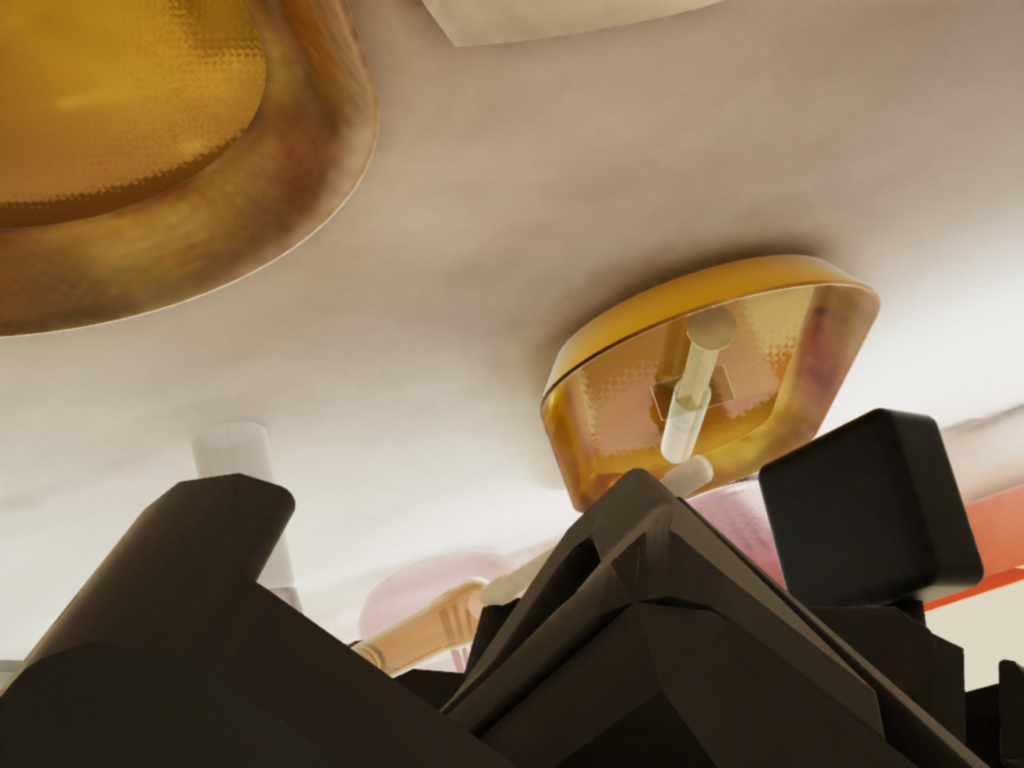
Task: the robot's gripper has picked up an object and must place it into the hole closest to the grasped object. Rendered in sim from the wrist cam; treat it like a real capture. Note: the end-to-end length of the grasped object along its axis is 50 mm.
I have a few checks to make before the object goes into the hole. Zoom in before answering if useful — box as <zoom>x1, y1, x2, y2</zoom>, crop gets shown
<zoom>440, 540, 570, 670</zoom>
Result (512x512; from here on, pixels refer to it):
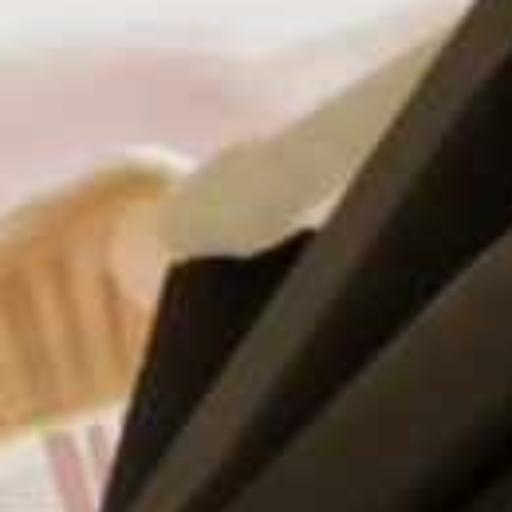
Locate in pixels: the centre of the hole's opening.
(160, 260)
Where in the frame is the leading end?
(197, 229)
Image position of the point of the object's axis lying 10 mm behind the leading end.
(337, 143)
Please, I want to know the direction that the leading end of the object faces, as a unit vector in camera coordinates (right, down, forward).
[-0.54, 0.45, 0.71]
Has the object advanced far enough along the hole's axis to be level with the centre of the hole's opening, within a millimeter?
Yes
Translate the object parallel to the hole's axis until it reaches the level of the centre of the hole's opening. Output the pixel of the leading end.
(193, 231)
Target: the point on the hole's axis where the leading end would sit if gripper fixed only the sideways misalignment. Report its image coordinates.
(165, 257)
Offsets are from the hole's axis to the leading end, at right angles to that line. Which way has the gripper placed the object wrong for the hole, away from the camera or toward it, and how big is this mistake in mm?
Away from the camera, 2.1 mm.
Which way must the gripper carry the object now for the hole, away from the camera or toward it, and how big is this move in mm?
Toward the camera, 2.1 mm.
